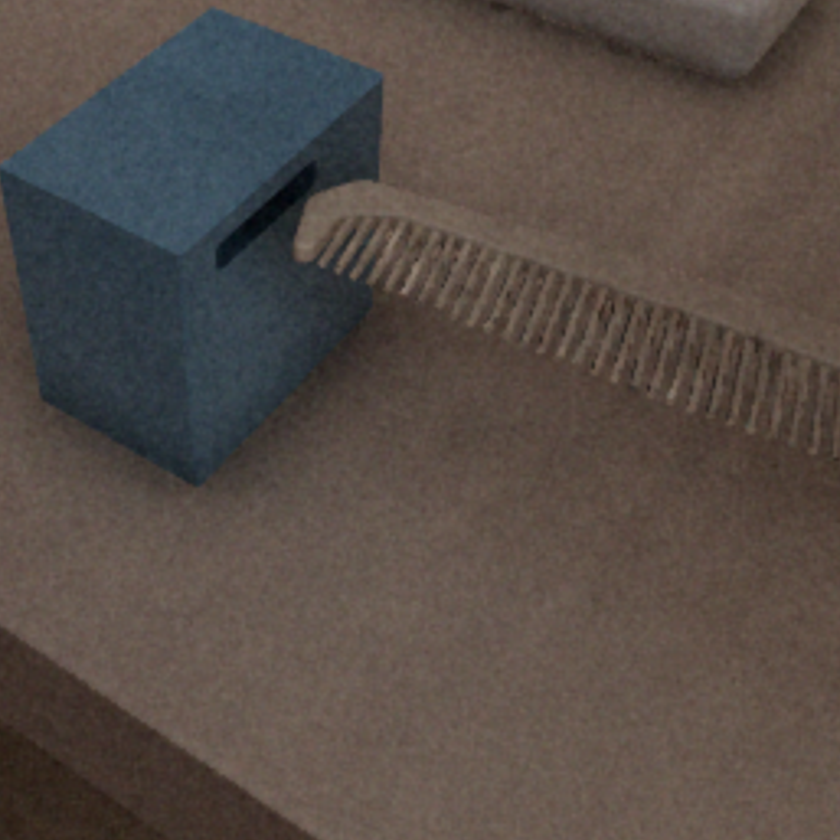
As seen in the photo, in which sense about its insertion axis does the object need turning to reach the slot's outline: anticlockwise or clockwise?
anticlockwise

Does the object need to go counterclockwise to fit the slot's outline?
Yes

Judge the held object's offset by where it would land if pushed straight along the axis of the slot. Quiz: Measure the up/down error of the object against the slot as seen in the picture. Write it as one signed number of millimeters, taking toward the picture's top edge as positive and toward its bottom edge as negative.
+3.6 mm

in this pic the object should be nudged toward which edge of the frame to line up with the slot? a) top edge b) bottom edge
b

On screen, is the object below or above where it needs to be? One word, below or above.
above

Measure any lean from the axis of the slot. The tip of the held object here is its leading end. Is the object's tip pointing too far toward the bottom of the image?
Yes

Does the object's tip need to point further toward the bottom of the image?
No

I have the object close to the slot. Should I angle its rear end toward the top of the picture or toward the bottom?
Bottom

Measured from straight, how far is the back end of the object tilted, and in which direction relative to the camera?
5°, away from the camera

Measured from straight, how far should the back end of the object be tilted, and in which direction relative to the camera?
5°, toward the camera

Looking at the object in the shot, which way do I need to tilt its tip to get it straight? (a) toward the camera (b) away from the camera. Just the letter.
b
